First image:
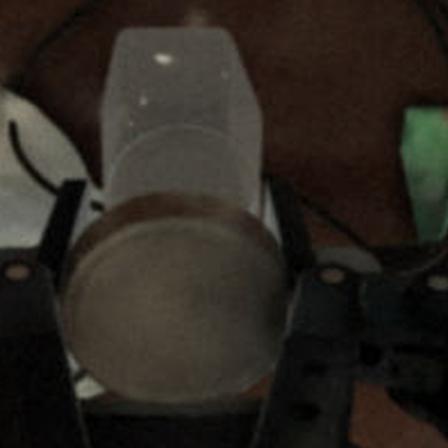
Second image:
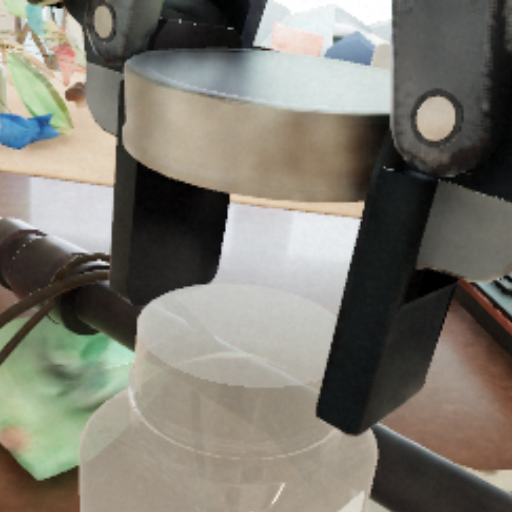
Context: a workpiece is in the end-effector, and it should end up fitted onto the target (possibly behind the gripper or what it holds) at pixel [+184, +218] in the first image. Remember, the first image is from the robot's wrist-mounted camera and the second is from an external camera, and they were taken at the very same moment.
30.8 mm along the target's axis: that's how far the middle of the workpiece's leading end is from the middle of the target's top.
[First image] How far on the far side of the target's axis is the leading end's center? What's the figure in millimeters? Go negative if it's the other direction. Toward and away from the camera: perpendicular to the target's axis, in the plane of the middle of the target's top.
0.1
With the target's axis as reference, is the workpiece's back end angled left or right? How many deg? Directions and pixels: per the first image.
0°
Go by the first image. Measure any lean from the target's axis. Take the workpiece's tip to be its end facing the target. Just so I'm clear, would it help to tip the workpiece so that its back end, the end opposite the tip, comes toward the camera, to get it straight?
No
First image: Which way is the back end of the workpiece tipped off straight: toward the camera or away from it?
The back end is tipped toward the camera.
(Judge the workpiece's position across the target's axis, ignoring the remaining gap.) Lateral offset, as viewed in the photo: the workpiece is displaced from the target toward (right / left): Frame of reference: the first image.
Left
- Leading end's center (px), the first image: (176, 292)
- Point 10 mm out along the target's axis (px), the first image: (185, 239)
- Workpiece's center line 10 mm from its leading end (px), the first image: (176, 319)
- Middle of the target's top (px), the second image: (248, 327)
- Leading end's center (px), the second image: (283, 149)
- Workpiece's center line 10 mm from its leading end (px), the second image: (290, 78)
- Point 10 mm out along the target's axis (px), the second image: (255, 274)
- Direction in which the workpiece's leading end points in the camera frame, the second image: [-0.11, 0.87, 0.48]
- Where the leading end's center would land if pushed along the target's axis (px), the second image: (257, 332)
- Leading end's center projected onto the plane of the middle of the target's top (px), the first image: (175, 218)
